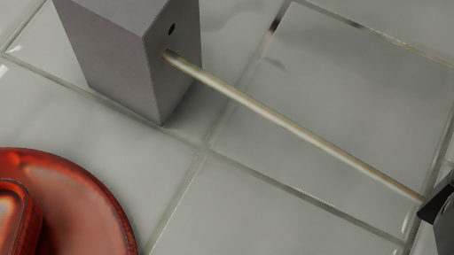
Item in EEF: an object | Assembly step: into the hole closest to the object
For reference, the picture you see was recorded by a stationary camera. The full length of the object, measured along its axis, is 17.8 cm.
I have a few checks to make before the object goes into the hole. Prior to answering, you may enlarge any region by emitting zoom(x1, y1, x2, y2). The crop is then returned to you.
zoom(120, 0, 230, 110)
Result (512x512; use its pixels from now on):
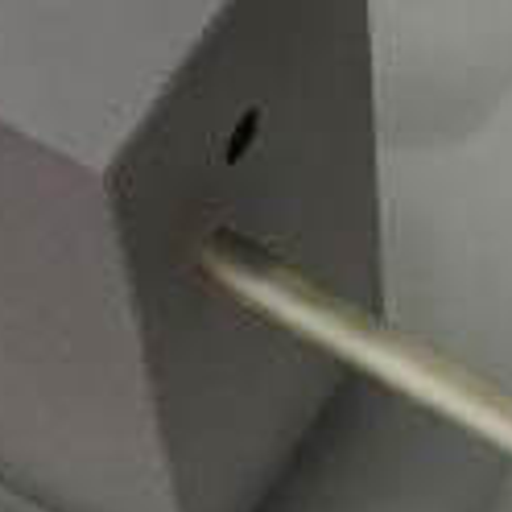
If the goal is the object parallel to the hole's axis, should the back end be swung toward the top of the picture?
Yes
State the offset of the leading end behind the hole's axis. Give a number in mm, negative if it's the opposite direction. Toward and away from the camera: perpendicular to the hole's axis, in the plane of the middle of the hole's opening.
-2
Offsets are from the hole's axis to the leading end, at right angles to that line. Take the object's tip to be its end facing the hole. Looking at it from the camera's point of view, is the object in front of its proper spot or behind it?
front
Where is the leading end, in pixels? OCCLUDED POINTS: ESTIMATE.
(209,250)
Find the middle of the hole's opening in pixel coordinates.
(241,137)
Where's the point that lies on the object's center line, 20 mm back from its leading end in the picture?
(413,367)
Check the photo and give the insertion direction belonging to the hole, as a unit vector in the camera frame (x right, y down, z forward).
[-0.87, -0.47, 0.17]
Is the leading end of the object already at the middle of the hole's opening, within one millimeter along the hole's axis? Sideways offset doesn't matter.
No
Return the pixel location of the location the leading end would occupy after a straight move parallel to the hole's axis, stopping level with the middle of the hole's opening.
(181,235)
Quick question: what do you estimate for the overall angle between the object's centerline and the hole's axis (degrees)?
4°
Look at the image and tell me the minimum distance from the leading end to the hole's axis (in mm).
10 mm
